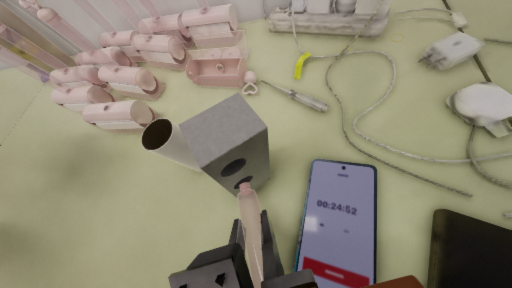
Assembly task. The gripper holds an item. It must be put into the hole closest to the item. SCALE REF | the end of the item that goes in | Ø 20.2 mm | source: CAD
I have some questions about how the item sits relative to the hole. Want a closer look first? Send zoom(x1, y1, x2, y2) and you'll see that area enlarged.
zoom(200, 150, 310, 260)
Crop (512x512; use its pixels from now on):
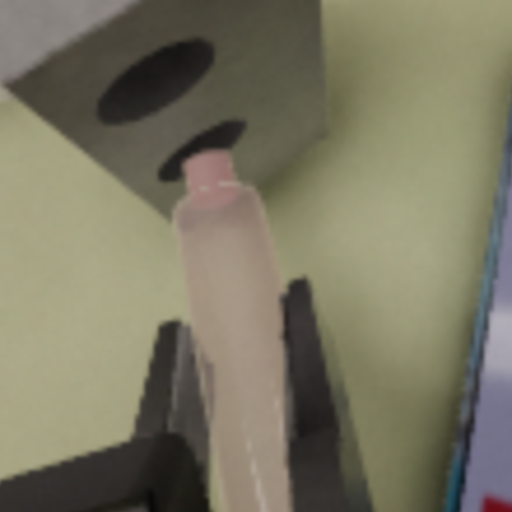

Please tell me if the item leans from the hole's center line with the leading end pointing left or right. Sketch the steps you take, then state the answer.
Leading end at (206, 160)
50 mm back along its center line: (259, 404)
If it were straight, that would be at (334, 367)
The difference has a component of 83.1 px left
At about 5.28 px/mm, that's 83.1 / 5.28 = 15.7 mm
Its back end leans asin(15.7 / 50) = 18° that way, so its leading end points right
=> Right

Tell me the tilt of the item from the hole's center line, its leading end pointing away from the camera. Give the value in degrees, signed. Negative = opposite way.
5
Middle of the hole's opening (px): (203, 151)
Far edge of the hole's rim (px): (210, 163)
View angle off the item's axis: 70 degrees
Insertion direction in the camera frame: [-0.54, -0.72, 0.44]
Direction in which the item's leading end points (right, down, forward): [-0.24, -0.80, 0.54]
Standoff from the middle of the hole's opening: 2.7 mm
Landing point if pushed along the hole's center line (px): (200, 150)
